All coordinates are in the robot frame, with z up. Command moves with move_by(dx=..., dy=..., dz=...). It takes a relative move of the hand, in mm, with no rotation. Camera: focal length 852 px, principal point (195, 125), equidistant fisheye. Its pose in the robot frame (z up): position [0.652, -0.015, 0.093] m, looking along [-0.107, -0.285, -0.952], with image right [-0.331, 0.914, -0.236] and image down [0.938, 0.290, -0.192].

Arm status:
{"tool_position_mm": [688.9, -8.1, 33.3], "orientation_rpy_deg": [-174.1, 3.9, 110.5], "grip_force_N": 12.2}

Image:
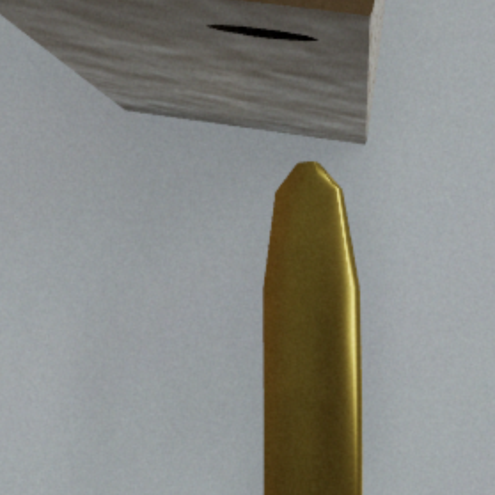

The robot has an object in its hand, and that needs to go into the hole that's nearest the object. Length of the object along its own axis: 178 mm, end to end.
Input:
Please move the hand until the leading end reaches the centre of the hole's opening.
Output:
move_by(dx=-6.7, dy=-4.7, dz=6.3)
